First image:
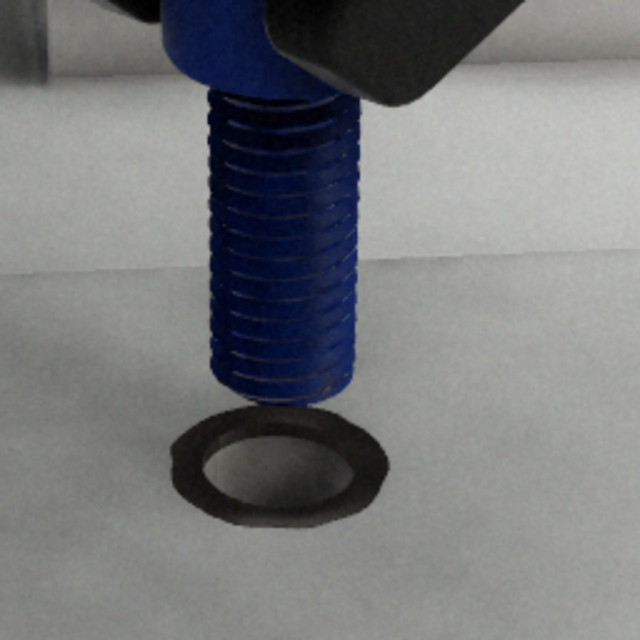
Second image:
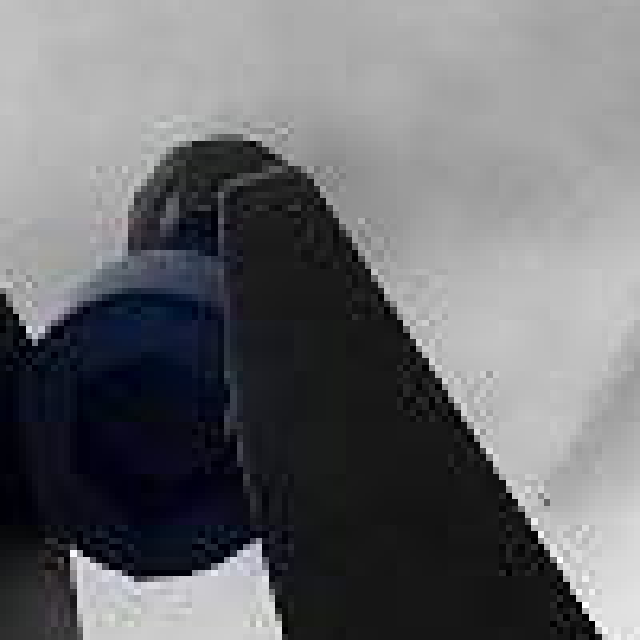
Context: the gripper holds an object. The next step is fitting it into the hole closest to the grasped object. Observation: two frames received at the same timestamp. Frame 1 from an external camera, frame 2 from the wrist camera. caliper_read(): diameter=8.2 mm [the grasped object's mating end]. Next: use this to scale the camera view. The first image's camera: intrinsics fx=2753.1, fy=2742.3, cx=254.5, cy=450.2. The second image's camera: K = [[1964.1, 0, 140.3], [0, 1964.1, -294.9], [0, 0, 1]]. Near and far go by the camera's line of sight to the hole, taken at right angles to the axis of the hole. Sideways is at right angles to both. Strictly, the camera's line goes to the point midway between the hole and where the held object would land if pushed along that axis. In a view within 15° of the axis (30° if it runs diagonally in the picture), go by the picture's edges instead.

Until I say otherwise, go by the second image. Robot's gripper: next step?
It's lined up and straight, so guide it straight in.
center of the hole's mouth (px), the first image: (279, 464)
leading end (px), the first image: (282, 370)
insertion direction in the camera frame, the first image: [-0.02, 0.83, 0.55]
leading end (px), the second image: (222, 274)
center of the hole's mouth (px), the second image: (229, 242)
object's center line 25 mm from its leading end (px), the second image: (160, 412)
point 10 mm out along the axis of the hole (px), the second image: (210, 290)
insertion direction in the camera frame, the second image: [0.15, 0.00, 0.99]
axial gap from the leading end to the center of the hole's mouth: 6.2 mm
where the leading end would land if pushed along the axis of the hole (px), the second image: (233, 245)
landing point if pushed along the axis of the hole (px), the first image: (279, 461)
